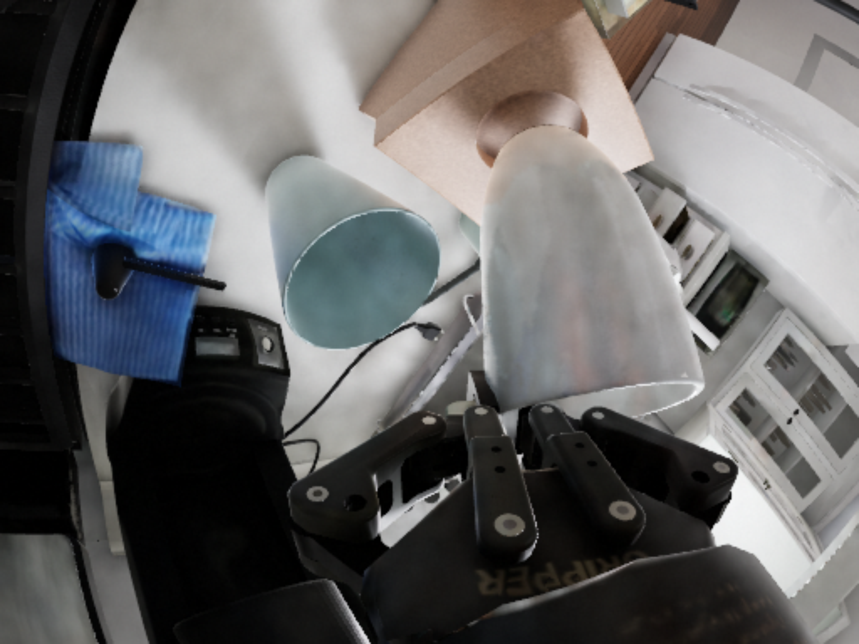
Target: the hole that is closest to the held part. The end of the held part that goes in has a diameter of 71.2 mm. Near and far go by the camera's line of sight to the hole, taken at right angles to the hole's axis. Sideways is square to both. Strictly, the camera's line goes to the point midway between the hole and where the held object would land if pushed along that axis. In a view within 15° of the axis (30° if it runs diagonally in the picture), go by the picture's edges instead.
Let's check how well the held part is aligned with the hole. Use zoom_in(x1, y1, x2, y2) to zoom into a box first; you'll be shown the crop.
zoom_in(270, 0, 700, 430)
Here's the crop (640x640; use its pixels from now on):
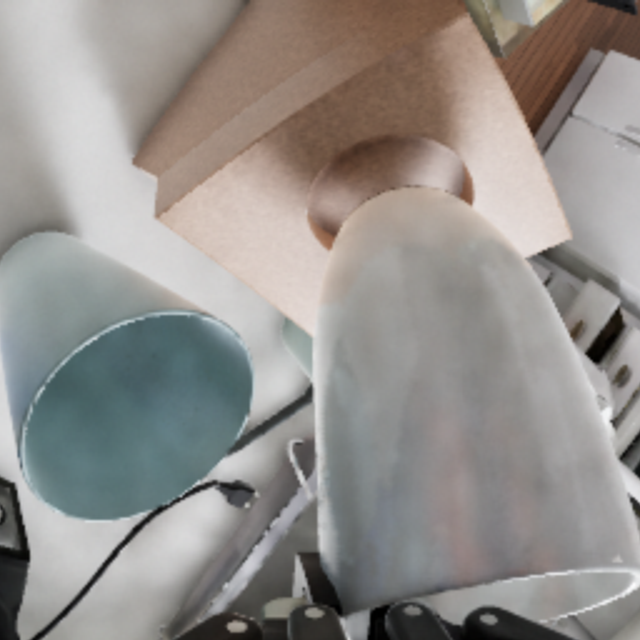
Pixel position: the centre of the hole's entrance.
[392, 206]
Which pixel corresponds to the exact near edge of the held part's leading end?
[389, 188]
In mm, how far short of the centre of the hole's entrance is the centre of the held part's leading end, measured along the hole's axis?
14.9 mm
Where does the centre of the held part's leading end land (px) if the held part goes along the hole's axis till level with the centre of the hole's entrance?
[400, 221]
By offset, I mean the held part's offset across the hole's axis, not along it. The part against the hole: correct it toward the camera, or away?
toward the camera
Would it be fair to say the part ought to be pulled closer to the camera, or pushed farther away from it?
pulled
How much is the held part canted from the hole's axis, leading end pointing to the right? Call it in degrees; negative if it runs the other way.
1
